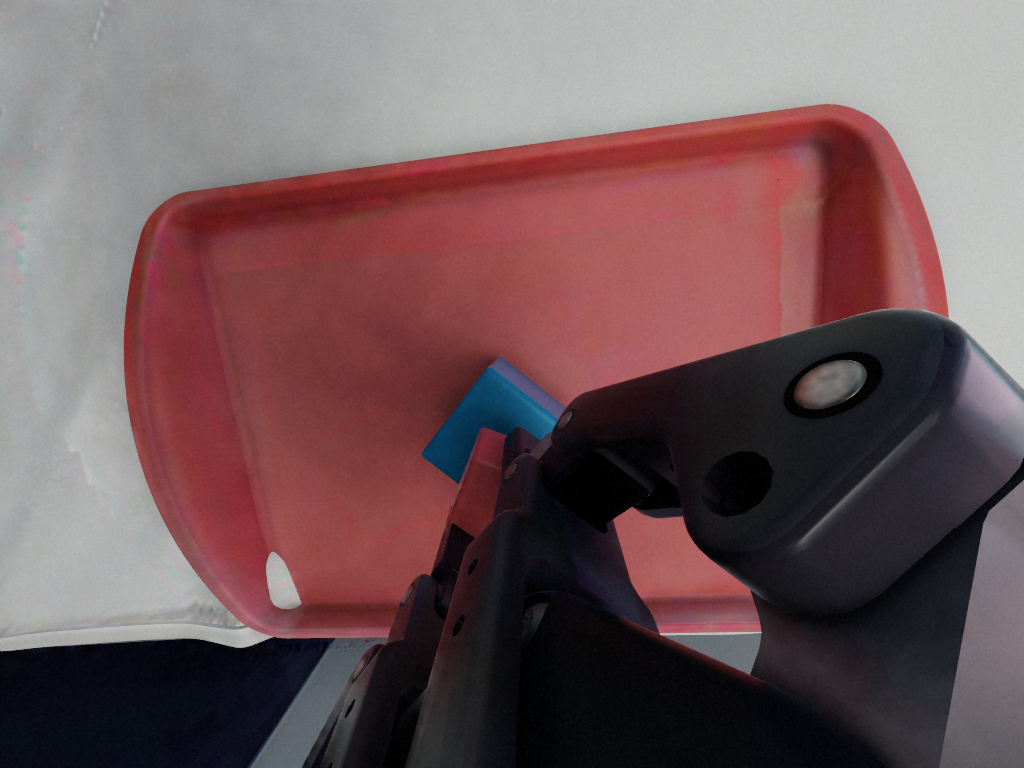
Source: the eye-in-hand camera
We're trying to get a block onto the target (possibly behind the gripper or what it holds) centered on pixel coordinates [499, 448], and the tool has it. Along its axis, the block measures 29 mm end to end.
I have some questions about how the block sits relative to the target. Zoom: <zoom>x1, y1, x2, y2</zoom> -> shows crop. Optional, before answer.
<zoom>390, 280, 670, 560</zoom>
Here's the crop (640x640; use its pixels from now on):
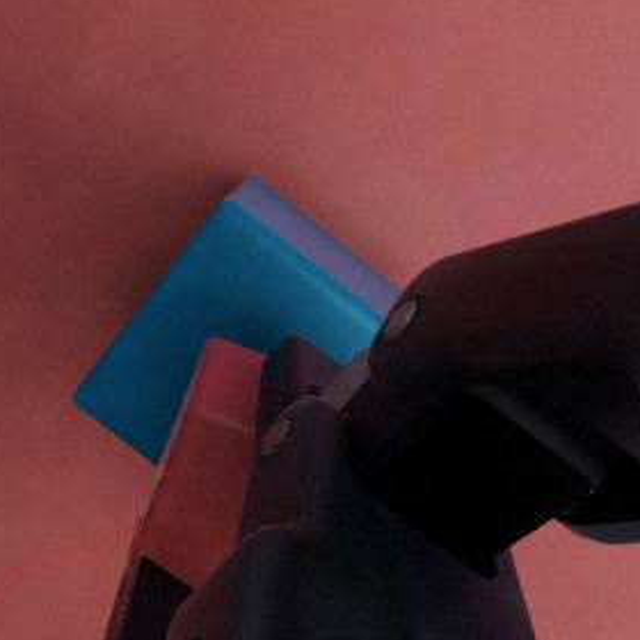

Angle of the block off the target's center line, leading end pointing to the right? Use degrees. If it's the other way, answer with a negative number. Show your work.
Leading end at (259, 435)
10 mm back along its center line: (258, 462)
If it were straight, that would be at (253, 461)
The difference has a component of 5.1 px to the right
At about 6.2 px/mm, that's 5.1 / 6.2 = 0.8 mm
Its back end leans asin(0.8 / 10) = 5° that way, so its leading end points to the left
Answer: -5

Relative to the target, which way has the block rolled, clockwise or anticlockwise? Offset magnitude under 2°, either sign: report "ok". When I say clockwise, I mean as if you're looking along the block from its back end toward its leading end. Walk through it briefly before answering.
Across its leading end, its midline runs from (180, 407) to (337, 462)
Matched to the target, that would run from (192, 386) to (325, 482)
So it's rolled about 17° anticlockwise
Answer: anticlockwise

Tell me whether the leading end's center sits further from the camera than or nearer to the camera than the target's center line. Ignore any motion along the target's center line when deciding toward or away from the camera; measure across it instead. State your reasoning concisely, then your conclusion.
Leading end at (259, 435), target at (249, 385)
Gap along the axis ≈ 9.6 mm
Pushed straight on, it lands at (264, 413)
Its miss has a component of 23.1 px further from the camera
Scale that way ≈ 5.1 px/mm
Offset = 23.1 / 5.1 = 4.5 mm
Answer: further
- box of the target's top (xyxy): [66, 198, 441, 559]
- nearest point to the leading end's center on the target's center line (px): (243, 405)
